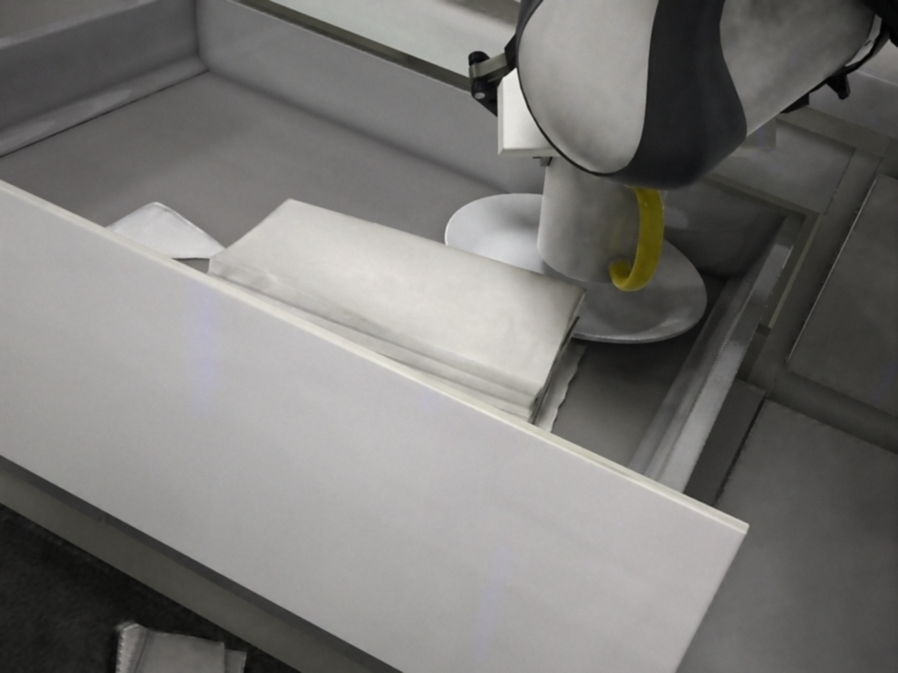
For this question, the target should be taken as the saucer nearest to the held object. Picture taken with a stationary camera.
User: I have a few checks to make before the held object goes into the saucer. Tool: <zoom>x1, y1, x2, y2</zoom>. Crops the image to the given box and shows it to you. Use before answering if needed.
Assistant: <zoom>240, 0, 790, 550</zoom>
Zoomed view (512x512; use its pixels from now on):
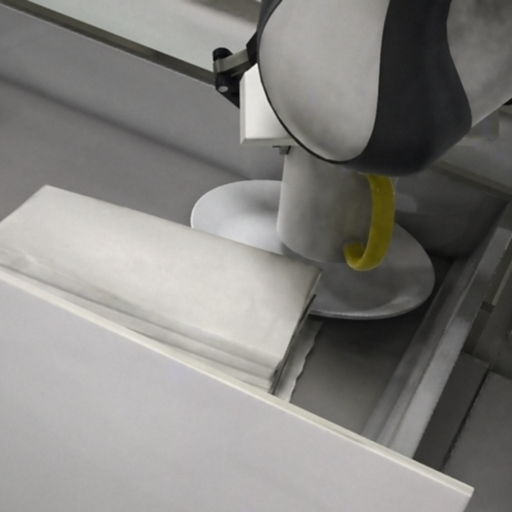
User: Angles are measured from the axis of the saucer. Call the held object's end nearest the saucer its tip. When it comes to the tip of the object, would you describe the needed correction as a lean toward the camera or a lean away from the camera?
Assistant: Toward
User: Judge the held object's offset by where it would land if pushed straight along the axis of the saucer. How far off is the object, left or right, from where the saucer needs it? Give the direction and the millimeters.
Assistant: 9 mm right
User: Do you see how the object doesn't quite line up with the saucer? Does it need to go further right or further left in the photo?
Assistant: It needs to go further left.
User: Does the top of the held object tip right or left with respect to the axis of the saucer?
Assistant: left
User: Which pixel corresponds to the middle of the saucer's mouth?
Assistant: (313, 242)
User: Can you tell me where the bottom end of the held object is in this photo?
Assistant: (329, 233)
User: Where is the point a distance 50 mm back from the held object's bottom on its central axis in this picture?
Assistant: (339, 176)
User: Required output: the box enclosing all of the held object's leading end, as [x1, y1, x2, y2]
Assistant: [277, 205, 382, 264]
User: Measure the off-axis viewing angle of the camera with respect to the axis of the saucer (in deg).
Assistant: 61.6°
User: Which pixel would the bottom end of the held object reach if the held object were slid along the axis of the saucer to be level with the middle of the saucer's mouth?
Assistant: (325, 247)
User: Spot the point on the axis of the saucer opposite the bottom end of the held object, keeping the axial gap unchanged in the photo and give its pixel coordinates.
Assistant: (318, 228)
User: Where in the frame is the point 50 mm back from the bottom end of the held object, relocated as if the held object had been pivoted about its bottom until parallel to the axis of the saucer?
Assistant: (349, 175)
